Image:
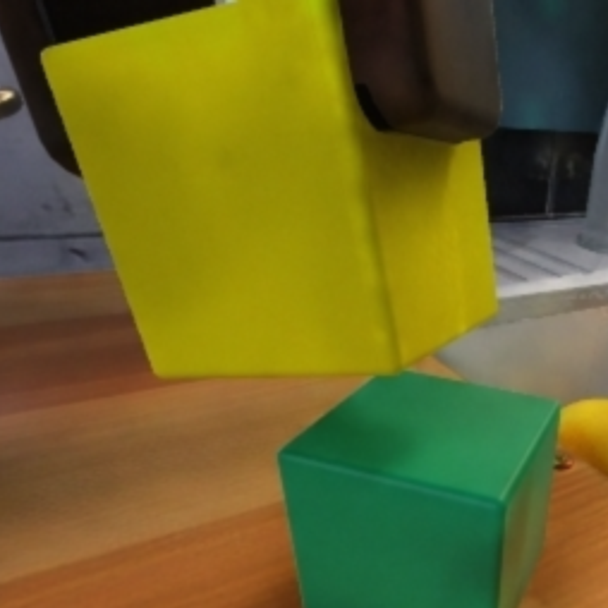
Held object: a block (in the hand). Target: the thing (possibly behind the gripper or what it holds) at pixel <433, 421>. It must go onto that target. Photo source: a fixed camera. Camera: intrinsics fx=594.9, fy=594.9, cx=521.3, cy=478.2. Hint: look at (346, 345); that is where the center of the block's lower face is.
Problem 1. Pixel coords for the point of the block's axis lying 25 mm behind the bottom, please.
(292, 99)

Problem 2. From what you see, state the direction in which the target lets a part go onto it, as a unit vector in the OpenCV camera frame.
[-0.08, 0.83, 0.55]

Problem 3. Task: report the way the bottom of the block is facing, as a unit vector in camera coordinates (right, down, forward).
[0.10, 0.90, 0.42]

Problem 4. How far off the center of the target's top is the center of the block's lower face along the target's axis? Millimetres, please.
11 mm

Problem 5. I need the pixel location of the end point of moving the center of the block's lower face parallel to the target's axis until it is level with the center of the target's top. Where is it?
(354, 427)

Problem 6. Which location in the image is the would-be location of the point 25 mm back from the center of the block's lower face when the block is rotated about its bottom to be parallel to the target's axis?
(324, 96)

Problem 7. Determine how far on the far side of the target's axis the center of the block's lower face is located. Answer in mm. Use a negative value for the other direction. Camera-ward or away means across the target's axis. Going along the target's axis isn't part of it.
-1

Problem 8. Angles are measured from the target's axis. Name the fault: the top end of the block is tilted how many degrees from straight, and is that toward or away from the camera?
10 degrees away from the camera

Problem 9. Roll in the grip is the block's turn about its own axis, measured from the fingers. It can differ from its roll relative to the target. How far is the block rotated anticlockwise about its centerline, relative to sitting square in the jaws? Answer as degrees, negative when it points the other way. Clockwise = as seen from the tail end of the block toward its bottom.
-1

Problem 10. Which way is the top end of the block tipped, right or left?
It's tipped left.

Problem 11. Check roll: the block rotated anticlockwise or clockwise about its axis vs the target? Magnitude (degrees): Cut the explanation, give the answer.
0°

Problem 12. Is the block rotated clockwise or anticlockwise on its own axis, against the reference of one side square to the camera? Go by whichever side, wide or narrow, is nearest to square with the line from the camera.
clockwise
